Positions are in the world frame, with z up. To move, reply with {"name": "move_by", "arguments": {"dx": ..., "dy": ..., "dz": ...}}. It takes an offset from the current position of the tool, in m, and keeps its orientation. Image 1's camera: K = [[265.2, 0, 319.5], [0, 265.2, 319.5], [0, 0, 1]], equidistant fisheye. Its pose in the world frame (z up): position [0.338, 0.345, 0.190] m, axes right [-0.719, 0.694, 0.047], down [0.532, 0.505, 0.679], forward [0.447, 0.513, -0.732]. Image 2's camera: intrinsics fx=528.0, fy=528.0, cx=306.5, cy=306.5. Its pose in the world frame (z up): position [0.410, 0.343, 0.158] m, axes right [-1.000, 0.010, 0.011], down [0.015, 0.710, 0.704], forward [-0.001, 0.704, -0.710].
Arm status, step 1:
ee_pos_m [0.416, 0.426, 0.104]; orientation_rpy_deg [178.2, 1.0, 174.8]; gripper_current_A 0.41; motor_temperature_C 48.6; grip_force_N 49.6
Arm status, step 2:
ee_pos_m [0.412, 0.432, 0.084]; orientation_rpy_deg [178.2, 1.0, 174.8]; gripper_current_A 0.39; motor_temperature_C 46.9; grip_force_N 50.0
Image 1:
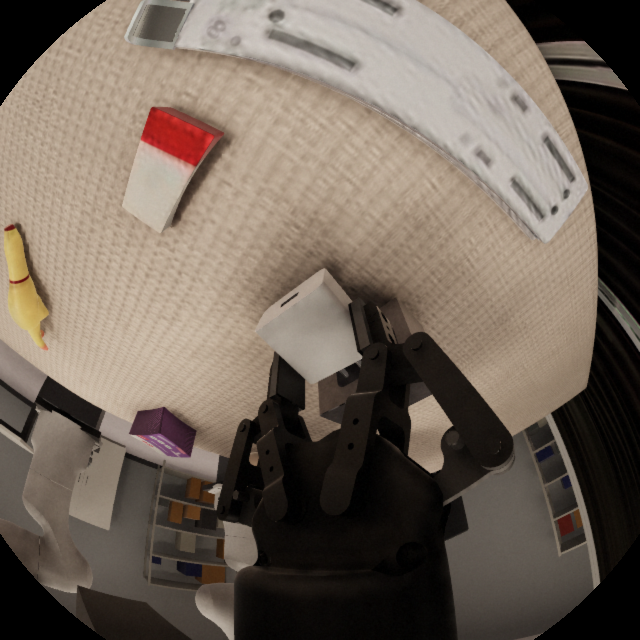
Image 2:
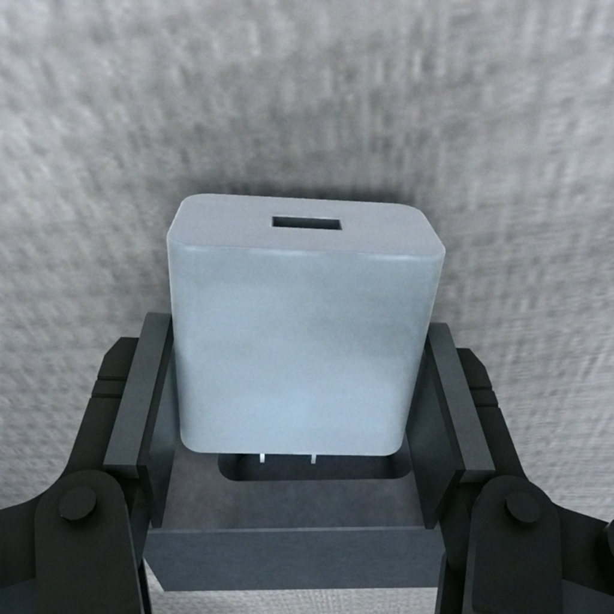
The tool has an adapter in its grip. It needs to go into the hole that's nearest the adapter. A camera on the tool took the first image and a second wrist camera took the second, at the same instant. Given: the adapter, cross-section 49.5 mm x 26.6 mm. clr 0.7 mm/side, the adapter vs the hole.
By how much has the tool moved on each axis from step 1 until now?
[-0.004, 0.006, -0.020]
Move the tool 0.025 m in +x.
{"name": "move_by", "arguments": {"dx": 0.025, "dy": 0.000, "dz": 0.000}}
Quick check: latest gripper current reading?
0.39 A
